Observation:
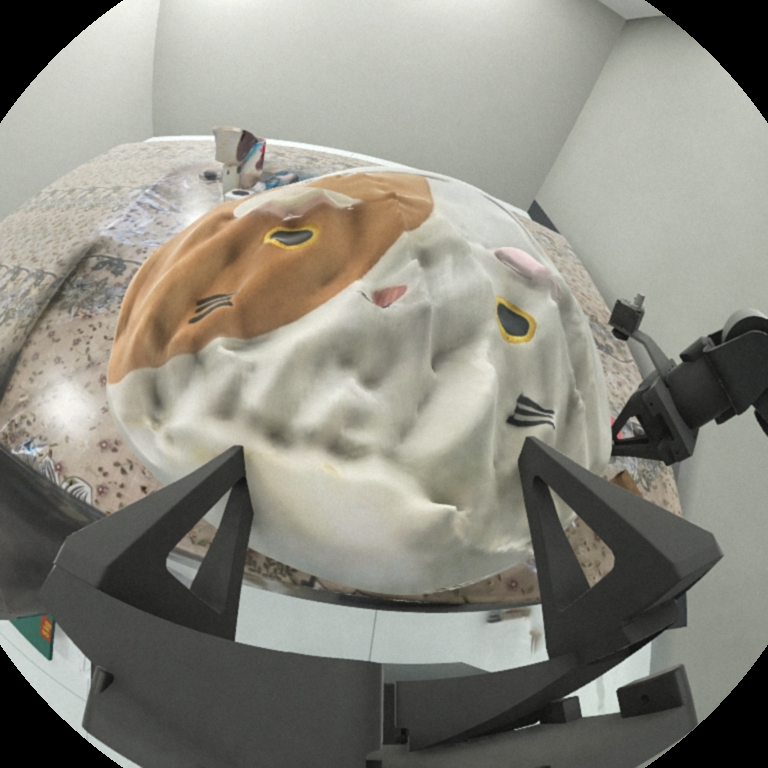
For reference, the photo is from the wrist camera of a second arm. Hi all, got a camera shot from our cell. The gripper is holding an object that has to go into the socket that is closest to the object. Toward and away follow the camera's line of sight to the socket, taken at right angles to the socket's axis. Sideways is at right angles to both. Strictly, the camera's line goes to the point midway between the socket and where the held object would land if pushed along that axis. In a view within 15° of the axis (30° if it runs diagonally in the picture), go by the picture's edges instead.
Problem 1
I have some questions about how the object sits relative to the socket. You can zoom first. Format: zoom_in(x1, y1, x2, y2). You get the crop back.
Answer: zoom_in(550, 420, 650, 520)
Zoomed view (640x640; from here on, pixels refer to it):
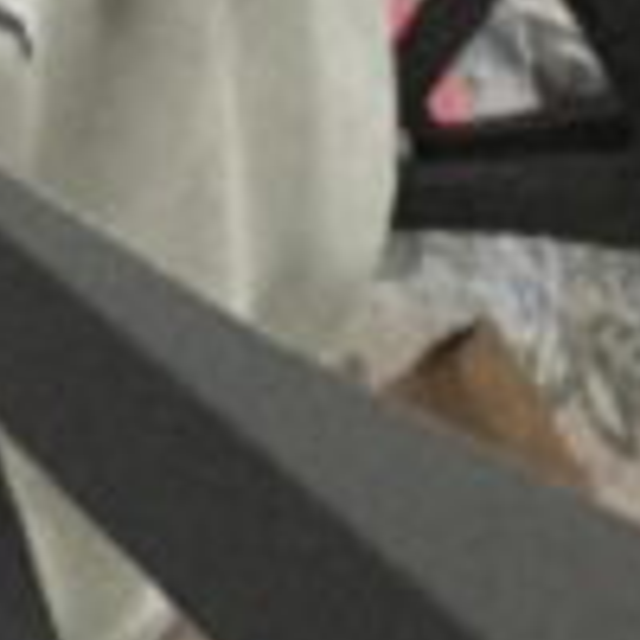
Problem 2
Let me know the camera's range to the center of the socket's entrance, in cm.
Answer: 36.8 cm
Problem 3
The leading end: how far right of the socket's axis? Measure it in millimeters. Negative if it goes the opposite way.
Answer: 0
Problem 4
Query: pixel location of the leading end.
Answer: x=393, y=269
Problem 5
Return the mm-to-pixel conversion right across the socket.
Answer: 6.0
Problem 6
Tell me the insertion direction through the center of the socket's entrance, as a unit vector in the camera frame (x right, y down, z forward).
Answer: [0.47, 0.78, -0.40]
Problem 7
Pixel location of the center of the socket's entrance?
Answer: x=445, y=349
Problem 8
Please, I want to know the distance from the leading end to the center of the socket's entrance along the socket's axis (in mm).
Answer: 17 mm
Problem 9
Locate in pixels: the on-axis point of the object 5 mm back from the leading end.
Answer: x=390, y=242
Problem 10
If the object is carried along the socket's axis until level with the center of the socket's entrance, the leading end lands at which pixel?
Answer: x=443, y=351
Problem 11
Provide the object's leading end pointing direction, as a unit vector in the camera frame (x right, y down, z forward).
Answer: [0.31, 0.95, 0.02]
